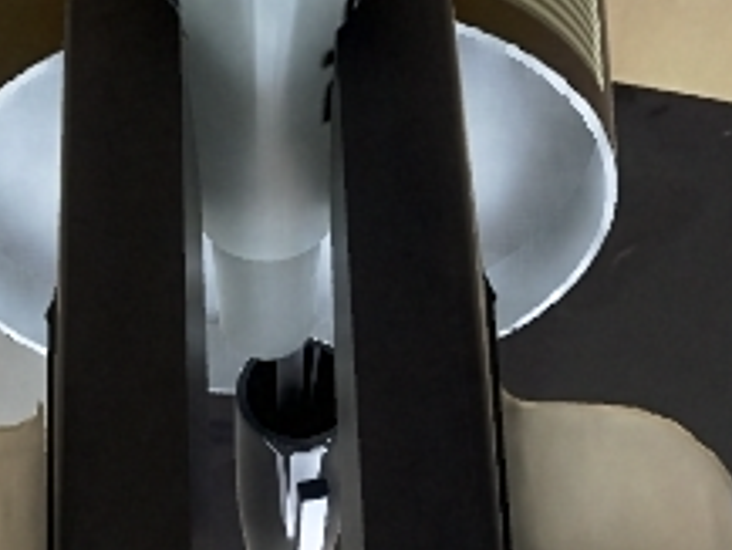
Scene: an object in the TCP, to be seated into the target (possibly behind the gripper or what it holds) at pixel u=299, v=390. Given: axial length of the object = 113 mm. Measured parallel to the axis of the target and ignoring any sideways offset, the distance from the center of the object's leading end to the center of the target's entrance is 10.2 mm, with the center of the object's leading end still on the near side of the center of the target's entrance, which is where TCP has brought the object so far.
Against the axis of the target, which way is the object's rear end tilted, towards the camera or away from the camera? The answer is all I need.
Towards
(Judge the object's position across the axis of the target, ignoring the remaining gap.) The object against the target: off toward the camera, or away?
away
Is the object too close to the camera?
No.
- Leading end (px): x=267, y=314
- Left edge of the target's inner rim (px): x=245, y=387
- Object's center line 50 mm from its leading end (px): x=264, y=19
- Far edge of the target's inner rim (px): x=300, y=343
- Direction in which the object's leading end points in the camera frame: [-0.01, 0.39, 0.92]
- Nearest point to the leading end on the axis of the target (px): x=302, y=337
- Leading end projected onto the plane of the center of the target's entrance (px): x=265, y=367
